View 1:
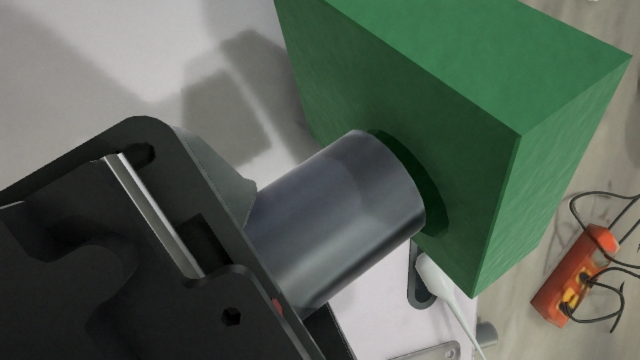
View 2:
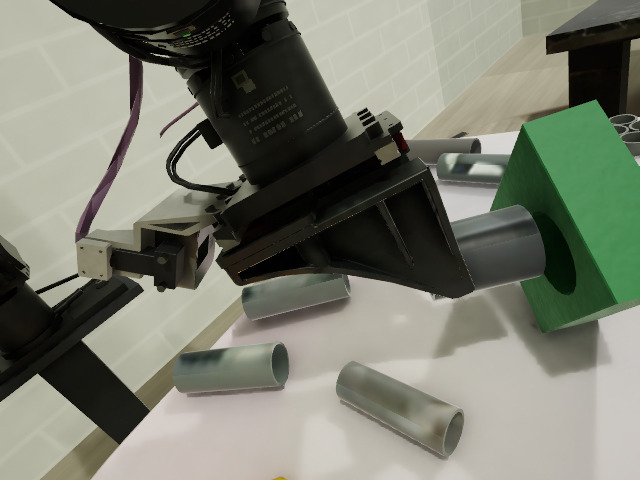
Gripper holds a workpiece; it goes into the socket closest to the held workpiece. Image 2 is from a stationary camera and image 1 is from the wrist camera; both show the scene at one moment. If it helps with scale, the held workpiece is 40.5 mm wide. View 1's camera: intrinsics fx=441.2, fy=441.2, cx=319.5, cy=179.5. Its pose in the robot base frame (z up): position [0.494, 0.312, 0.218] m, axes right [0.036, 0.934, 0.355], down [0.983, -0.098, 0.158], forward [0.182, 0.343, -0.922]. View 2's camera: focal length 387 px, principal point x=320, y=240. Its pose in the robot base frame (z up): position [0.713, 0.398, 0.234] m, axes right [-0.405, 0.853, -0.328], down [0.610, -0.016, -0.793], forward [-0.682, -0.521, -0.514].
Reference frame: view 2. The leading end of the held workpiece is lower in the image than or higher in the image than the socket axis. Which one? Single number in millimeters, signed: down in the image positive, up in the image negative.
-9.9
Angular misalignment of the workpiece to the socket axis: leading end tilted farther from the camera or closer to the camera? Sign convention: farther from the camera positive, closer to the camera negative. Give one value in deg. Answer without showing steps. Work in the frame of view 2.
2
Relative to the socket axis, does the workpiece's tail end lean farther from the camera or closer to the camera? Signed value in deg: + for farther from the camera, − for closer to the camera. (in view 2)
-2
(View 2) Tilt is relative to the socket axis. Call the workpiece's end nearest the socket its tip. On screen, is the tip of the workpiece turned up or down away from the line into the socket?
down
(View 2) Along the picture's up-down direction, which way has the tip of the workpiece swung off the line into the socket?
Downward
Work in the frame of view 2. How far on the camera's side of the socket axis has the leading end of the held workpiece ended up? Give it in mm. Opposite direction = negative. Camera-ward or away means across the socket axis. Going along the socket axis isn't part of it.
-2.1
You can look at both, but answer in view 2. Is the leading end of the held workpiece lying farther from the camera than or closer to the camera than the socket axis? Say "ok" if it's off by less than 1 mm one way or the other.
Farther
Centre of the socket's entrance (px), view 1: x=402, y=184
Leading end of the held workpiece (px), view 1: x=383, y=181
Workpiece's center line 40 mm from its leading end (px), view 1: x=286, y=249
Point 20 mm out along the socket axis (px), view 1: x=358, y=214
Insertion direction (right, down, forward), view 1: [0.81, -0.54, 0.22]
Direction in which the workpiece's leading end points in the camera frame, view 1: [0.80, -0.54, 0.26]
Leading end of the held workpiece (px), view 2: x=526, y=240
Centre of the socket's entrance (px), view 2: x=550, y=253
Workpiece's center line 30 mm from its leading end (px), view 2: x=471, y=254
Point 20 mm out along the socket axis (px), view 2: x=512, y=263
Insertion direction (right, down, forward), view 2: [0.94, -0.29, -0.15]
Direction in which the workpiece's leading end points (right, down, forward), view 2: [0.96, -0.25, -0.13]
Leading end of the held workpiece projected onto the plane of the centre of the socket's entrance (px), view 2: x=542, y=236
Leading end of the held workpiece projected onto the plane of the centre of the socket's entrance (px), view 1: x=402, y=168
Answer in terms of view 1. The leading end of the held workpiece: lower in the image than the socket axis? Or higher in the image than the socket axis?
Higher
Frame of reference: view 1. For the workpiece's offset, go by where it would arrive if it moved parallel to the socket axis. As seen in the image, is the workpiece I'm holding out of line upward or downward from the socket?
upward
